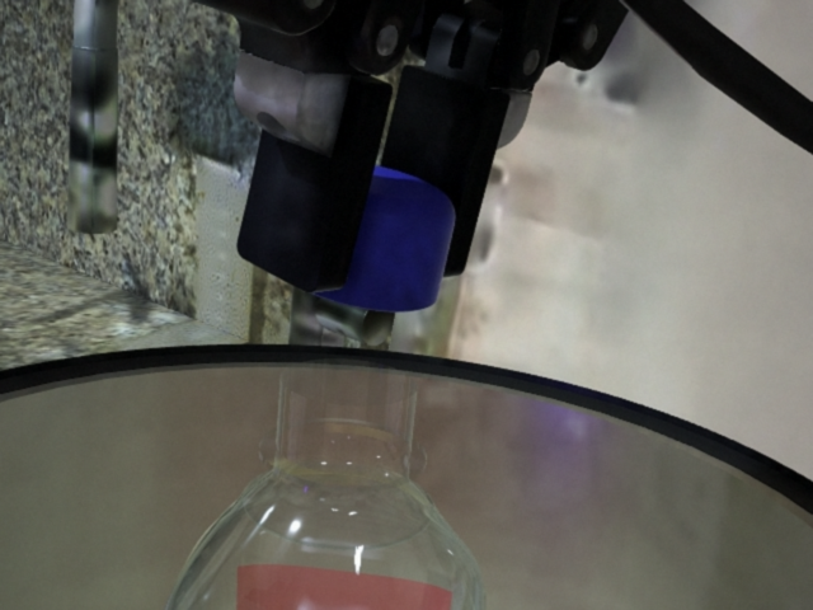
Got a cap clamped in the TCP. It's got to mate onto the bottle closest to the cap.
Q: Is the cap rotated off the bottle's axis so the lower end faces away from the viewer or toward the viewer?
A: Away

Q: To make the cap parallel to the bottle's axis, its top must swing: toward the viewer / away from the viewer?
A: Away

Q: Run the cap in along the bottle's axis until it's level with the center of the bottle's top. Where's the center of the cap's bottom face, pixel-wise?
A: [350, 361]

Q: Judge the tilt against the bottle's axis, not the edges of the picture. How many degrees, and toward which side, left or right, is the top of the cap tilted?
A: 8 degrees, right

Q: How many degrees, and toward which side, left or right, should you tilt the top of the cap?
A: 8 degrees, left

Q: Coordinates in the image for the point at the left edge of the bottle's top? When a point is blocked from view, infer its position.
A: [279, 375]

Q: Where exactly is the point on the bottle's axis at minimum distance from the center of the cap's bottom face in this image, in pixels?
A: [355, 296]

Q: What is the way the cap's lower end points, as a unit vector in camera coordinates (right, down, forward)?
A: [-0.22, 0.92, 0.32]

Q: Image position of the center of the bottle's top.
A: [348, 381]

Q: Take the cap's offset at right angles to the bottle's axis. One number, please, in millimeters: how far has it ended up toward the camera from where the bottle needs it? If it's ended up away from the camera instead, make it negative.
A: -11.5 mm

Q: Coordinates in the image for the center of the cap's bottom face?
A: [357, 280]

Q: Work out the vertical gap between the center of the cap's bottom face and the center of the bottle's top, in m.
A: 0.0163

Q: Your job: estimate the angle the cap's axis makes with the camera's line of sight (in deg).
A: 72

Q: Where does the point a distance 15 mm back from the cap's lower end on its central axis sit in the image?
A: [374, 206]

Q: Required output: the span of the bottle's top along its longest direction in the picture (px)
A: 136

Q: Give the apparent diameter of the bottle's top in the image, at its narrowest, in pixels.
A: 46

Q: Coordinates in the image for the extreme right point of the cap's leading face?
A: [436, 297]

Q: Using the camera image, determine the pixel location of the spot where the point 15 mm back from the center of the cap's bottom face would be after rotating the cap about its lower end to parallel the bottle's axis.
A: [363, 203]

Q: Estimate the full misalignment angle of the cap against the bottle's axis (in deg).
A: 9
